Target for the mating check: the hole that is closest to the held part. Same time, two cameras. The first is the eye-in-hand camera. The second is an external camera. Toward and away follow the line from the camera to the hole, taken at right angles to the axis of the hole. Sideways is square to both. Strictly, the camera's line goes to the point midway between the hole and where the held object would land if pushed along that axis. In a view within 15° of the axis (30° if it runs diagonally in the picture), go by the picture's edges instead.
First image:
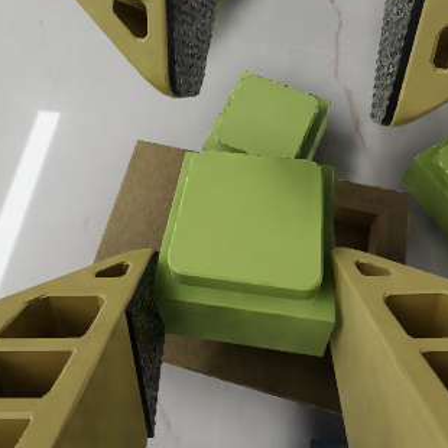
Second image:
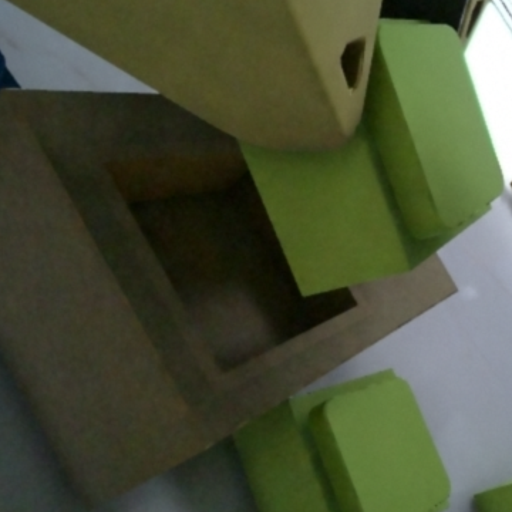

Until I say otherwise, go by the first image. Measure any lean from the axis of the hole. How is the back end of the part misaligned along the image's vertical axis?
Tilted up
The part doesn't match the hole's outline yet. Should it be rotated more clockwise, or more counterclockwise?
It should be rotated more clockwise.
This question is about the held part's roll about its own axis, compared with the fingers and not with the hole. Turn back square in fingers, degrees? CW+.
-8°
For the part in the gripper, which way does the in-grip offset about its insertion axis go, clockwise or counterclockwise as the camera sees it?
clockwise
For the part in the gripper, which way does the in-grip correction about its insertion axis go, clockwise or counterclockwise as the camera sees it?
counterclockwise
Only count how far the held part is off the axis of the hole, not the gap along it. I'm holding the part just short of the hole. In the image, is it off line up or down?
down
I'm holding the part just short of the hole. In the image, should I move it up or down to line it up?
up
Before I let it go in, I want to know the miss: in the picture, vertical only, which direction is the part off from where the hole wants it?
Down
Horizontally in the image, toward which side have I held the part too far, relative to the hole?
The left.
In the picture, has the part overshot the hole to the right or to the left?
It has overshot to the left.
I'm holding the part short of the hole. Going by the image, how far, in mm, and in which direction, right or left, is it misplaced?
12.4 mm, left
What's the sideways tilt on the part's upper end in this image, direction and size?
Right, 4°
